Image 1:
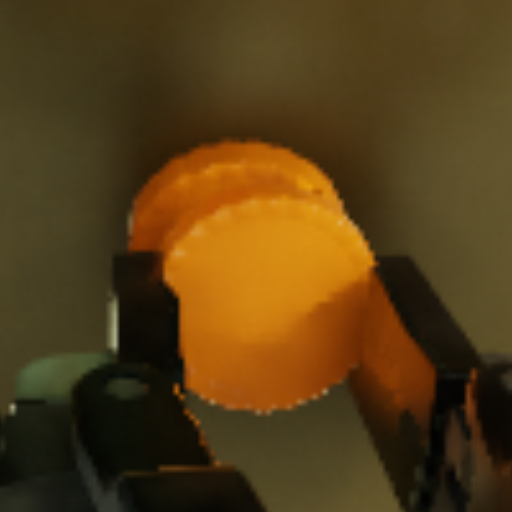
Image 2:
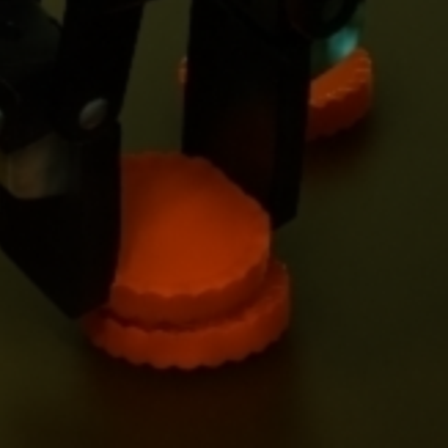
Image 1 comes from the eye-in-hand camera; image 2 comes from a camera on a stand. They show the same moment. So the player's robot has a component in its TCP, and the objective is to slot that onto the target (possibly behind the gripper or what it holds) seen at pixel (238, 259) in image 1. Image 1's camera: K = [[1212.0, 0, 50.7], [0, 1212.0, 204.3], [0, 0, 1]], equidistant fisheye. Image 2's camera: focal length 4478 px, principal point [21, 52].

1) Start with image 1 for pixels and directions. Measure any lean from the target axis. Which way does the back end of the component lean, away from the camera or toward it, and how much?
Toward the camera, 14.3 degrees.
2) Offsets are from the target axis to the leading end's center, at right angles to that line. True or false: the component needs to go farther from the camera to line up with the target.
False
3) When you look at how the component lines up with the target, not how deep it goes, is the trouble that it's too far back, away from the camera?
Yes
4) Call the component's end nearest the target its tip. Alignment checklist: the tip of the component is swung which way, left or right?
left
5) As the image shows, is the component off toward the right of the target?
Yes
